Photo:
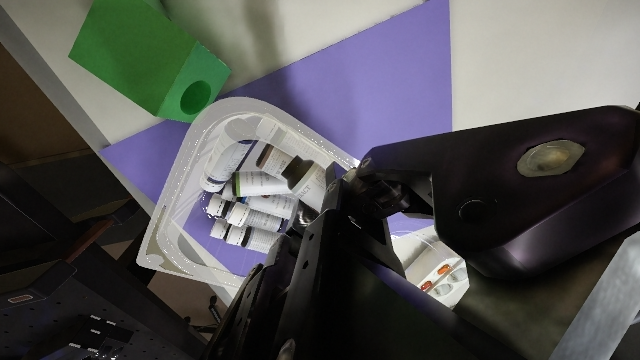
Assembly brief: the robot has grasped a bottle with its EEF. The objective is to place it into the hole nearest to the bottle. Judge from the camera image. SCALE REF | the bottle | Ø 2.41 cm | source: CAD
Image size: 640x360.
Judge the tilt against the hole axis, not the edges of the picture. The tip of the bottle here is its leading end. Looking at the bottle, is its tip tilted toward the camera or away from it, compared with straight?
toward

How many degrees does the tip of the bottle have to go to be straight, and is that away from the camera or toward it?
3°, away from the camera

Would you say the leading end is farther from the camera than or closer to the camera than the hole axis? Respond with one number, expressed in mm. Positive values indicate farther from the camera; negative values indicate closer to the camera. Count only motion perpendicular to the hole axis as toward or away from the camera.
-14

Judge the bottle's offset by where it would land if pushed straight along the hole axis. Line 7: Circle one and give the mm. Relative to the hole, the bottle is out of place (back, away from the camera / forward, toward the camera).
Forward, toward the camera, 14 mm

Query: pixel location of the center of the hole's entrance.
[196, 98]

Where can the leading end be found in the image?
[288, 164]

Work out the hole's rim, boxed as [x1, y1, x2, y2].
[180, 80, 210, 114]

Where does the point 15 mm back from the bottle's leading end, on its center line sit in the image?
[307, 180]

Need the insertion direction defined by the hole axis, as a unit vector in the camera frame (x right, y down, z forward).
[-0.81, -0.58, -0.09]

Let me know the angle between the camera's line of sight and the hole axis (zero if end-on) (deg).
58

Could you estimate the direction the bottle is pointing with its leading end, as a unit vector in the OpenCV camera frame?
[-0.76, -0.63, -0.14]

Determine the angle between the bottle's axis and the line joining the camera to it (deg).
88

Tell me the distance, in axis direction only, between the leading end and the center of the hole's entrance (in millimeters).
74

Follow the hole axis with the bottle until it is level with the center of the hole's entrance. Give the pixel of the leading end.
[183, 90]

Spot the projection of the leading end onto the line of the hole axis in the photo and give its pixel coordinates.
[290, 164]
